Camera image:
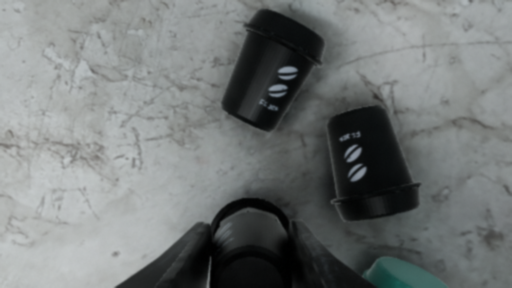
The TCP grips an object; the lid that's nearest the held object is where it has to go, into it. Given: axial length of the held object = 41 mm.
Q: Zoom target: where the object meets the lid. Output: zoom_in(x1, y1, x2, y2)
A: zoom_in(150, 128, 310, 288)
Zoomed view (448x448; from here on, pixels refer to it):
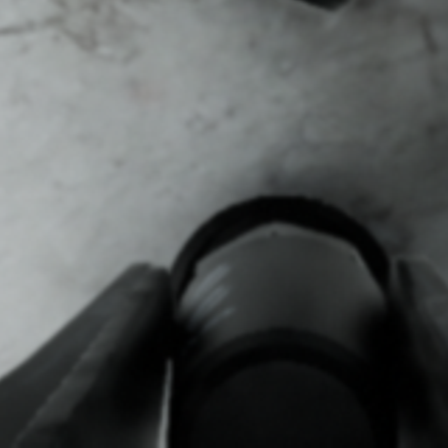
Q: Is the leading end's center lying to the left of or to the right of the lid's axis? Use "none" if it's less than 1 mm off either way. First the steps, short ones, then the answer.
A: Leading end at (284, 324), lid at (282, 315)
Gap along the axis ≈ 7.6 mm
Pushed straight in, it lands at (284, 311)
Its miss has a component of 2.2 px right
Scale that way ≈ 6.59 px/mm
Offset = 2.2 / 6.59 = 0.3 mm
Final answer: none
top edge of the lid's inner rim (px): (282, 208)
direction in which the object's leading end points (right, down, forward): [-0.01, -0.08, 1.00]
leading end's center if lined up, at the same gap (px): (282, 328)
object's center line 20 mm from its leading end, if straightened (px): (283, 364)
